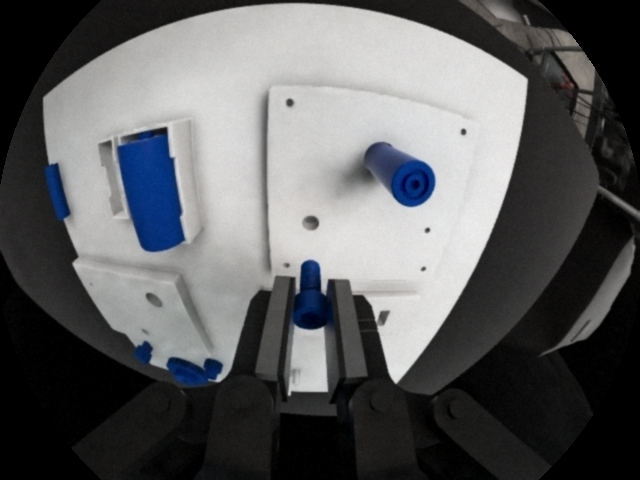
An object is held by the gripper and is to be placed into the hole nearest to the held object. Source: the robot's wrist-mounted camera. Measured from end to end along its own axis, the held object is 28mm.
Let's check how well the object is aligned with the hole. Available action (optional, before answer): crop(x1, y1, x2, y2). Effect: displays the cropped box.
crop(220, 140, 390, 310)
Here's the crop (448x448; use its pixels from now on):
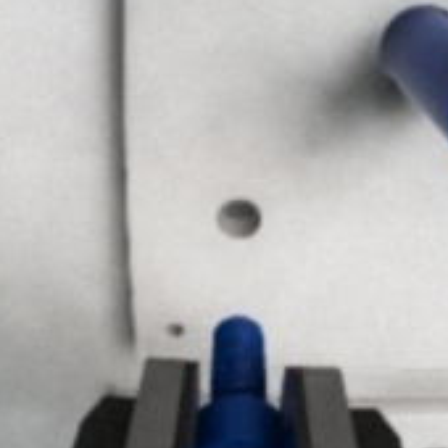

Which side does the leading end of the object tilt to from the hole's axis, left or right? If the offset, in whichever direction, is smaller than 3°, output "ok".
ok

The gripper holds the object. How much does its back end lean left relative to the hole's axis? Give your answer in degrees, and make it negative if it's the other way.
0

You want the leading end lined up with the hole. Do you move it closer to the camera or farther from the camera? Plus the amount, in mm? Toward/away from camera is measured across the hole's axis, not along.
closer, 5 mm

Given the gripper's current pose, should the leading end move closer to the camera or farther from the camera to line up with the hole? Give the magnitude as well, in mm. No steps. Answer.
closer, 5 mm

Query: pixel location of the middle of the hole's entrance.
[238, 219]

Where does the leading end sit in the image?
[238, 336]

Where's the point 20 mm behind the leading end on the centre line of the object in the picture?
[238, 426]

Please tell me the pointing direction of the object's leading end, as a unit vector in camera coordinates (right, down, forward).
[-0.03, -0.52, 0.85]

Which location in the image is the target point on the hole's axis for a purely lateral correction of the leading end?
[236, 311]

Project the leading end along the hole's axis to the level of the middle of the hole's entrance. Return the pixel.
[239, 241]

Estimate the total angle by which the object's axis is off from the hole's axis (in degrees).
0°
